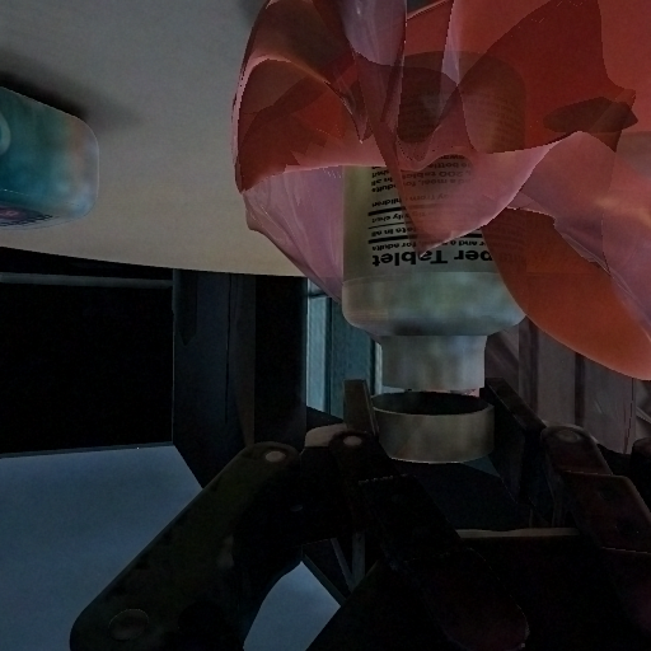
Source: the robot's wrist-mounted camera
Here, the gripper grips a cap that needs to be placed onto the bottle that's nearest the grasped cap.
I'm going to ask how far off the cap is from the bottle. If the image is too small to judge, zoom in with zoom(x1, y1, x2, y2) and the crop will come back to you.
zoom(340, 320, 530, 510)
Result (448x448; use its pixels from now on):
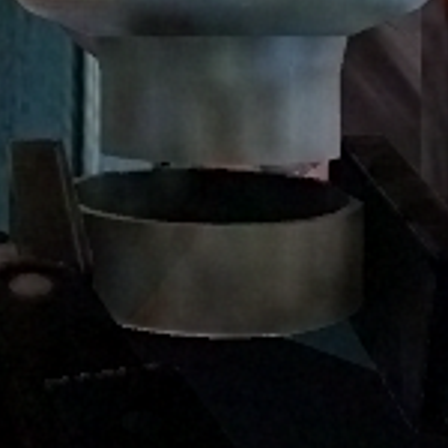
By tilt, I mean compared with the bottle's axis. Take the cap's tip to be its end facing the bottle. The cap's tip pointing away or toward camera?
toward
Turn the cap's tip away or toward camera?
away
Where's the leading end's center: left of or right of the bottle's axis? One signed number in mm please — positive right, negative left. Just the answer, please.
-2
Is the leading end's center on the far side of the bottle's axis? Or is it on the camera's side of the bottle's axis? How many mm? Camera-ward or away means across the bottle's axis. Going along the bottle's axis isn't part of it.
Hard to tell from this view: somewhere between 8 mm to the camera's side and 9 mm to the far side. I'd look again from closer, or from another side.
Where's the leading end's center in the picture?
x=205, y=193
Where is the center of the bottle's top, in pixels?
x=218, y=152
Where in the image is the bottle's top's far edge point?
x=217, y=142
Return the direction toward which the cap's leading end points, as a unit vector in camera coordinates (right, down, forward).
[-0.01, -1.00, -0.05]
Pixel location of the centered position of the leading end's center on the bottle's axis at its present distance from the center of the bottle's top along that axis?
x=218, y=191
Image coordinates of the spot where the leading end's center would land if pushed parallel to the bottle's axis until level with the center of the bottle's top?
x=204, y=154
